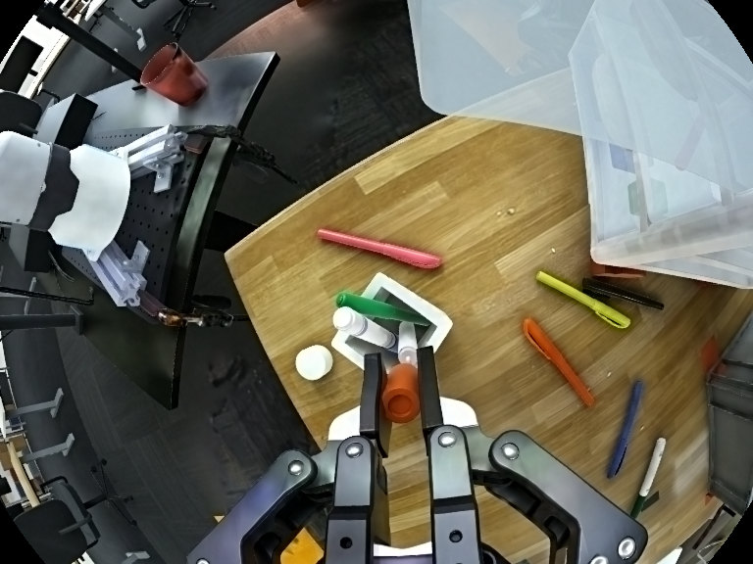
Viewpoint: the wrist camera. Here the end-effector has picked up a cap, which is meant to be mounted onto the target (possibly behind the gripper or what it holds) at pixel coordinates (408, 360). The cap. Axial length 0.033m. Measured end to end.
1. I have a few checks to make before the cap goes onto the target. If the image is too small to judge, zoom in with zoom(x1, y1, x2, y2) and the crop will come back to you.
zoom(360, 310, 460, 410)
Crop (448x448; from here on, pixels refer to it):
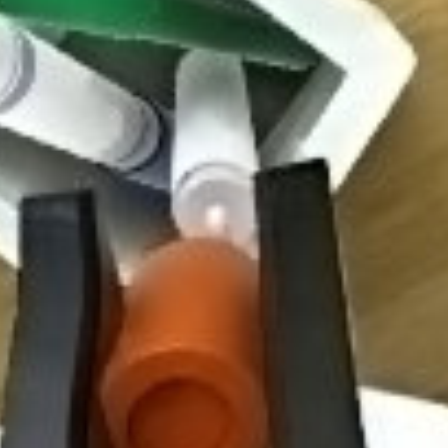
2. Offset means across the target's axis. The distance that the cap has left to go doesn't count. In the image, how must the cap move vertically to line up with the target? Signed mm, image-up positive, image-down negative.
-4.1 mm
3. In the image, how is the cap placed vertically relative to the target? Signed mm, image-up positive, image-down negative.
+4.1 mm
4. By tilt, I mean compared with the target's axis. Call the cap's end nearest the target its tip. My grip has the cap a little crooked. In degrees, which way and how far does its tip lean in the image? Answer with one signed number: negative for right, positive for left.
2°
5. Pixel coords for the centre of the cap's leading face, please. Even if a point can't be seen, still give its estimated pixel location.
(199, 310)
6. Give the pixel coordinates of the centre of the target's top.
(216, 226)
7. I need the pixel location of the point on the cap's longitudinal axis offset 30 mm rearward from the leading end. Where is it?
(183, 416)
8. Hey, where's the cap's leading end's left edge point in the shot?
(122, 308)
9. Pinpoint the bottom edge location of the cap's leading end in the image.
(198, 381)
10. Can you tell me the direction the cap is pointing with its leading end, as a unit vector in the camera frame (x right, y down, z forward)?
[0.13, 0.03, 0.99]
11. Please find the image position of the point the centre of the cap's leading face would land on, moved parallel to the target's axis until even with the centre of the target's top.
(230, 199)
